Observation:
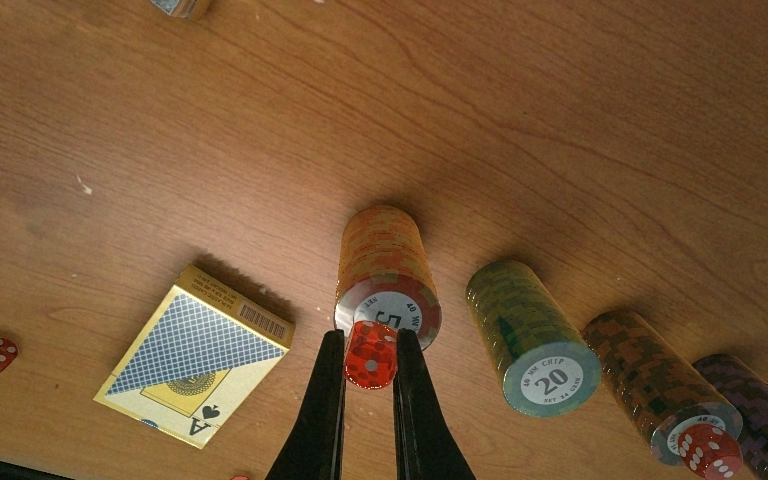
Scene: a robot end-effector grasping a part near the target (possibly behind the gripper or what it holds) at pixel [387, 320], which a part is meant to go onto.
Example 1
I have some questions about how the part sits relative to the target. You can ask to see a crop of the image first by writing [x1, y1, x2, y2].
[210, 160, 490, 440]
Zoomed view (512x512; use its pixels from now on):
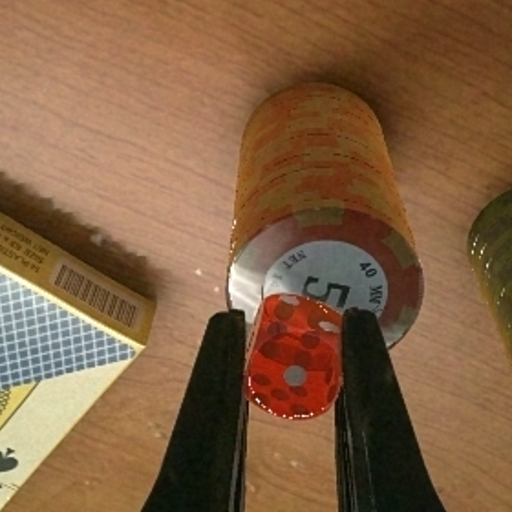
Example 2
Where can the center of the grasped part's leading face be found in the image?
(293, 335)
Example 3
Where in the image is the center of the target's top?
(325, 294)
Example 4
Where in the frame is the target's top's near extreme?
(321, 207)
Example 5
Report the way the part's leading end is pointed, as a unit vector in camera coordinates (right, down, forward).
[-0.05, -0.18, 0.98]
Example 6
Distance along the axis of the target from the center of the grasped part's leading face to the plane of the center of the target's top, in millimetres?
13.9 mm
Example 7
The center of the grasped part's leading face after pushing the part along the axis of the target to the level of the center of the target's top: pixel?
(292, 290)
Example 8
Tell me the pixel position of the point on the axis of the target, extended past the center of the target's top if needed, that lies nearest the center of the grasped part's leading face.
(329, 338)
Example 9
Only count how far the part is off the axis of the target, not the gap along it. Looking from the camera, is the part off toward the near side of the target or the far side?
Near side
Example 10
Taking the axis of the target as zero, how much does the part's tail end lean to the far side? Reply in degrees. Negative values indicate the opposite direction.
-15
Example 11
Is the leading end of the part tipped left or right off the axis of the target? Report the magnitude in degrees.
left, 1°
